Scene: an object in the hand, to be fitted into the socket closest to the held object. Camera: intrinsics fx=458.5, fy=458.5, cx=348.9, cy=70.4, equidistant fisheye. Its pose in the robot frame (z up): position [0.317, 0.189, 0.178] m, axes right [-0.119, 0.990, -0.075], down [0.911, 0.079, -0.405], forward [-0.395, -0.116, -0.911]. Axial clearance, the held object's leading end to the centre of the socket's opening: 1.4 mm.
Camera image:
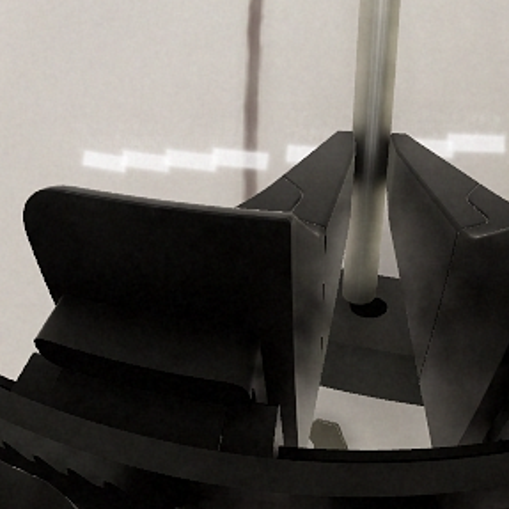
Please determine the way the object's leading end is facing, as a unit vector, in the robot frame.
[0.84, 0.00, -0.54]
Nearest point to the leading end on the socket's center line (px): [369, 302]
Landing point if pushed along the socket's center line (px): [358, 300]
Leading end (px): [358, 296]
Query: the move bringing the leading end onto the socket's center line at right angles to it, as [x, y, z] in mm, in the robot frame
[1.3, 3.1, 2.1]
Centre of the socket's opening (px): [368, 306]
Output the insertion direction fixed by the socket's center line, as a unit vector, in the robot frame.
[0.85, 0.00, -0.53]
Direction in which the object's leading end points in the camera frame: [-0.05, 0.98, 0.16]
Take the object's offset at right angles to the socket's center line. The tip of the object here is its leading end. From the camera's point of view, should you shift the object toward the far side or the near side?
The near side
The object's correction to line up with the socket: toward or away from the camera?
Toward
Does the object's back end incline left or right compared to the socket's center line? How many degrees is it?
0.3° left
